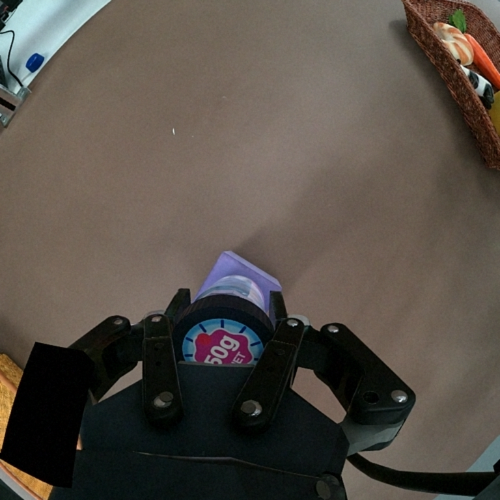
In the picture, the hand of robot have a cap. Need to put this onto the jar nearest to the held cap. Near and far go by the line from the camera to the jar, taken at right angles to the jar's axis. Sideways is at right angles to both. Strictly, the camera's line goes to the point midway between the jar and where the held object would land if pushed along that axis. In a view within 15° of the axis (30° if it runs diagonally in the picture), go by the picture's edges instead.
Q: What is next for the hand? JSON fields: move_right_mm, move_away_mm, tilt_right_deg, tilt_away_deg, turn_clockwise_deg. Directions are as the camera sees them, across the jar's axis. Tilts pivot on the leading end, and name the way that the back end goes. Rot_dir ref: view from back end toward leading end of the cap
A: {"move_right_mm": -2.3, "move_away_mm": 0.2, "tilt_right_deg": -6, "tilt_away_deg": -11, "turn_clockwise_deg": 0}
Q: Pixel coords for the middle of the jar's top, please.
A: (223, 331)
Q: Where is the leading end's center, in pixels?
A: (225, 339)
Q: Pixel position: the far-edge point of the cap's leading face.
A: (210, 372)
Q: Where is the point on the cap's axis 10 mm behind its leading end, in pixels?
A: (223, 350)
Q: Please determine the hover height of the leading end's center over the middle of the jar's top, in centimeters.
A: 1.12
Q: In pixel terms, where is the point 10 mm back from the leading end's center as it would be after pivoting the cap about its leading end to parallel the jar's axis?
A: (222, 346)
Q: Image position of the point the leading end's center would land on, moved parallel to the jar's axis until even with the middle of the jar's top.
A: (227, 332)
